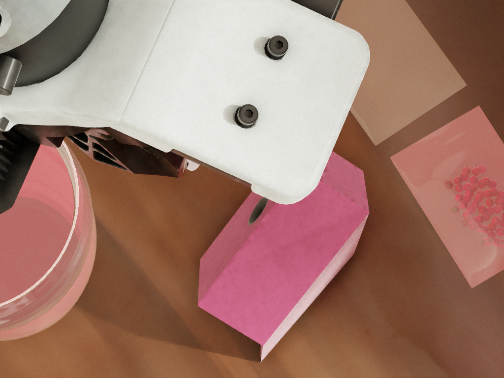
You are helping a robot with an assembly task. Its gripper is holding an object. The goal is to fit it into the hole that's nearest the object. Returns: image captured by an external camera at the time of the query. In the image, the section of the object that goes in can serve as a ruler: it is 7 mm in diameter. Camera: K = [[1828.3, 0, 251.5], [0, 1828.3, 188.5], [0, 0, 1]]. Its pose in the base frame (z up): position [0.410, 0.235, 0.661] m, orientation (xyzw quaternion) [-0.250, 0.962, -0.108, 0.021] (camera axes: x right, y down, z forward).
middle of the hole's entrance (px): (258, 209)
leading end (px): (196, 163)
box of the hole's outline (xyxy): [248, 195, 268, 223]
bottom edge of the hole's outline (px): (249, 223)
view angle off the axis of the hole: 76°
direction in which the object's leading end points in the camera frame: [0.71, 0.51, 0.48]

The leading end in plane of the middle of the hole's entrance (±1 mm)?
no
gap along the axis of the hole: 25.1 mm
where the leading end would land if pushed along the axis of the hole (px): (258, 203)

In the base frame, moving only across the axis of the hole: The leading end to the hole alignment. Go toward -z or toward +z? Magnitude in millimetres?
+z, 4.0 mm

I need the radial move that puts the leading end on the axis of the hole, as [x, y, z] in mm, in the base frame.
[-1.4, 2.6, 4.0]

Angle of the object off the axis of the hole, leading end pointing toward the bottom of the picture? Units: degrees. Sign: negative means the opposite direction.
3

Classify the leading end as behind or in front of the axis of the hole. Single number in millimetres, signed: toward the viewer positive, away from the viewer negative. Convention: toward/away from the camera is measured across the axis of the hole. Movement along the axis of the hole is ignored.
-4.7

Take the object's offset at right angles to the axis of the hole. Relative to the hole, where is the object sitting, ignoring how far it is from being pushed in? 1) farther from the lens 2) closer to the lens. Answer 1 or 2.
1

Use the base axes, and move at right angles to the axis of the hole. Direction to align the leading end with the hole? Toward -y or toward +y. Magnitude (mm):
+y, 2.6 mm

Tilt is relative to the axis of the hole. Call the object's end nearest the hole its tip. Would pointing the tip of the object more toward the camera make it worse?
No

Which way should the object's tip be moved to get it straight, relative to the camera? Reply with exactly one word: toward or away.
toward

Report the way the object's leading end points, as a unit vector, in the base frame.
[-0.82, 0.00, -0.57]
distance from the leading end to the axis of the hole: 5.0 mm
